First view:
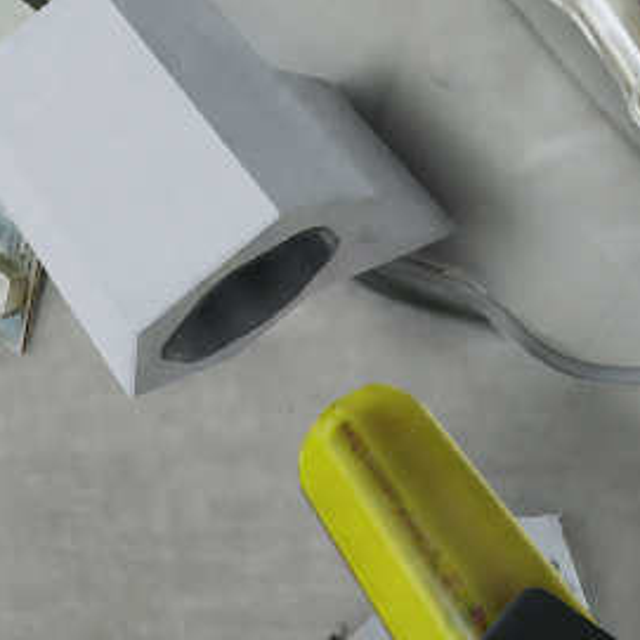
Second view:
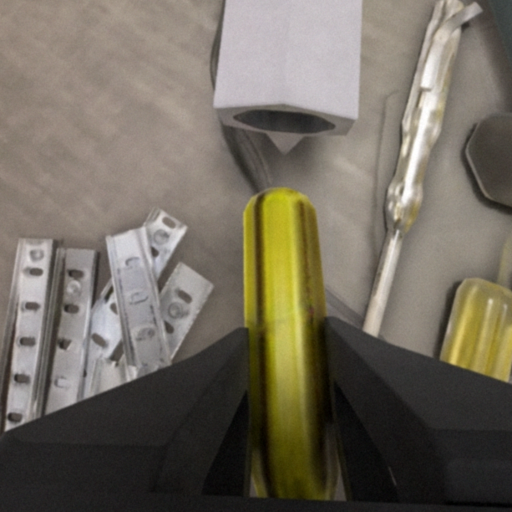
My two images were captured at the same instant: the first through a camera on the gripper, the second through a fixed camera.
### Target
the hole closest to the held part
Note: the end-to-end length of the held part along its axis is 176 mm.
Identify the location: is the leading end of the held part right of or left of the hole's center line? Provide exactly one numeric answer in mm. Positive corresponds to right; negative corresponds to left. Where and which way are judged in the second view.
-0.2
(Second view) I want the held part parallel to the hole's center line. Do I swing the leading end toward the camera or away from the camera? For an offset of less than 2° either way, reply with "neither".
Toward
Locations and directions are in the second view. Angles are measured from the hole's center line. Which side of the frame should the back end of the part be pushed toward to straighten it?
Left
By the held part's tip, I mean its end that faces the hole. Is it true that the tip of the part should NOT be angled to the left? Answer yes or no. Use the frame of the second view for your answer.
yes
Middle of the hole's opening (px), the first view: (255, 296)
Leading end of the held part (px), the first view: (336, 412)
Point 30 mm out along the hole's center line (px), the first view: (391, 477)
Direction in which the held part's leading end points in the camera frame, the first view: [-0.58, -0.61, 0.54]
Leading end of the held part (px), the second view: (277, 190)
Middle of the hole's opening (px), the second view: (283, 122)
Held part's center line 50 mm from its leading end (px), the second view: (292, 409)
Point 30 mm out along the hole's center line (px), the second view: (275, 231)
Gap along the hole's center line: 19.4 mm
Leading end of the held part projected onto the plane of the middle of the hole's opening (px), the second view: (283, 122)
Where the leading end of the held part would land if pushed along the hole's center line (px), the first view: (251, 298)
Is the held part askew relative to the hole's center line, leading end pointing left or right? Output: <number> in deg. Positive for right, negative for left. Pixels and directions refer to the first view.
0
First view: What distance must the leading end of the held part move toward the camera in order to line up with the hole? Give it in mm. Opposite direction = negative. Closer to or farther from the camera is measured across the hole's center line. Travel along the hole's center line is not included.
-0.4
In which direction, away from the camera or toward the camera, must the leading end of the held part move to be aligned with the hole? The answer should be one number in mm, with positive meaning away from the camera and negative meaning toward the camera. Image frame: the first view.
0.4
